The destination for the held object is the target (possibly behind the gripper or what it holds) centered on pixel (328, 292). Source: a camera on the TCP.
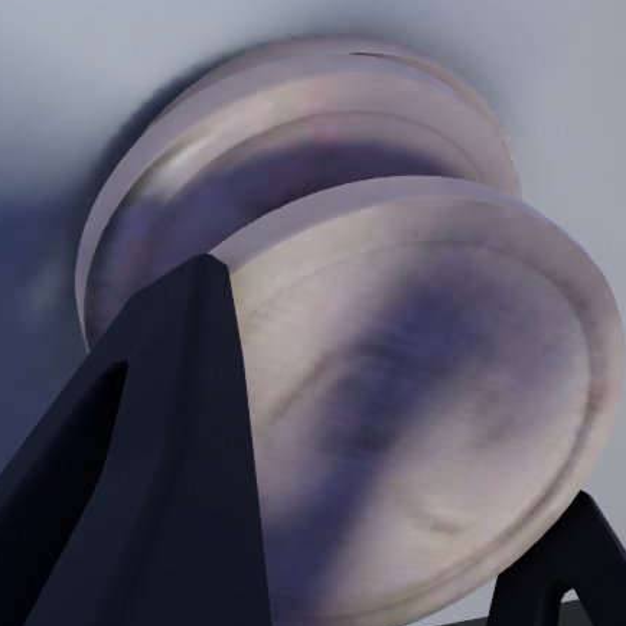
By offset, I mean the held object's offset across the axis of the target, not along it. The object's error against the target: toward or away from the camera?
Away

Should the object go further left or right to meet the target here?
right

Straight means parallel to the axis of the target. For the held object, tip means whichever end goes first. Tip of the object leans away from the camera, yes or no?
Yes

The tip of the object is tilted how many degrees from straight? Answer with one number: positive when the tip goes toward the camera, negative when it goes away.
-9°
